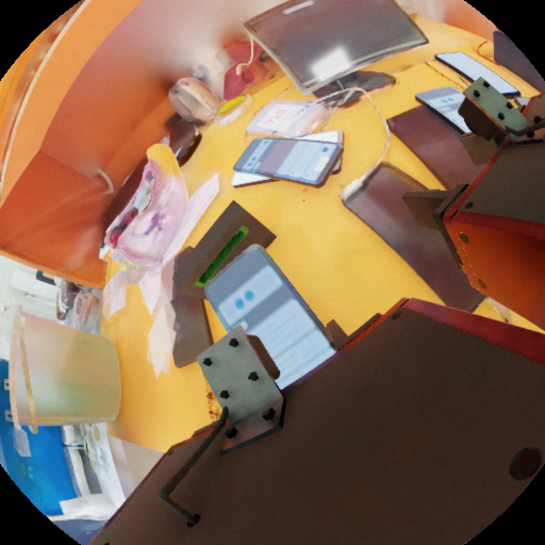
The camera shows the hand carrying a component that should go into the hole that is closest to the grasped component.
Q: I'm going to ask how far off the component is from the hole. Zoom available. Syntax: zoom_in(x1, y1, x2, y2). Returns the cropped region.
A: zoom_in(130, 170, 390, 430)
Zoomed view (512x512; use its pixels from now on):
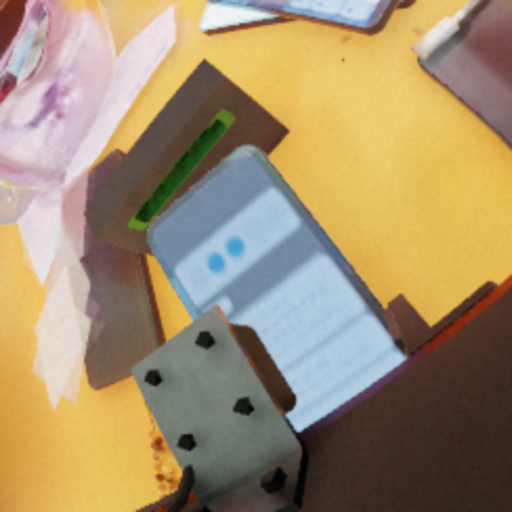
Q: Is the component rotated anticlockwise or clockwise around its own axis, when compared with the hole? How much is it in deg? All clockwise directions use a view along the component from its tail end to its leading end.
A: 6° clockwise
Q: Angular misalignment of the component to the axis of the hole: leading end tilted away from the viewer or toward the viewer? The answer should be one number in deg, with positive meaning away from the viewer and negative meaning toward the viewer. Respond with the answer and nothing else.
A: -14
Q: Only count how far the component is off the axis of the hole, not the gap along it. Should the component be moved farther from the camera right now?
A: Yes
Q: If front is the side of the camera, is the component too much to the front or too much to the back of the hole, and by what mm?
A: Too much to the front, 16.3 mm.
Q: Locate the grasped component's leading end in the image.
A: [196, 187]
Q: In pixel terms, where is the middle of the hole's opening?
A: [179, 172]
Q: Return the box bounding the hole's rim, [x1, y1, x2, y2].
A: [133, 117, 228, 223]
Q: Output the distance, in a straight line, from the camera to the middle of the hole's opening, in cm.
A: 24.0 cm
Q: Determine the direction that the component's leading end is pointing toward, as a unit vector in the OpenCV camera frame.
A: [-0.56, -0.75, 0.35]
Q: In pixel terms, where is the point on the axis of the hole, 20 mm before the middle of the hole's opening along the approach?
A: [196, 195]
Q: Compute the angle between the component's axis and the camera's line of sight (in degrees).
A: 62
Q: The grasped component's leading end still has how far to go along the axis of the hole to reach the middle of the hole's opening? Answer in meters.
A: 0.0303 m
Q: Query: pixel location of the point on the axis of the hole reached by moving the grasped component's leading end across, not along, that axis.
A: [205, 208]
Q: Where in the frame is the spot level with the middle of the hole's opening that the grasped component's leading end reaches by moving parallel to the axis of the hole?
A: [170, 151]
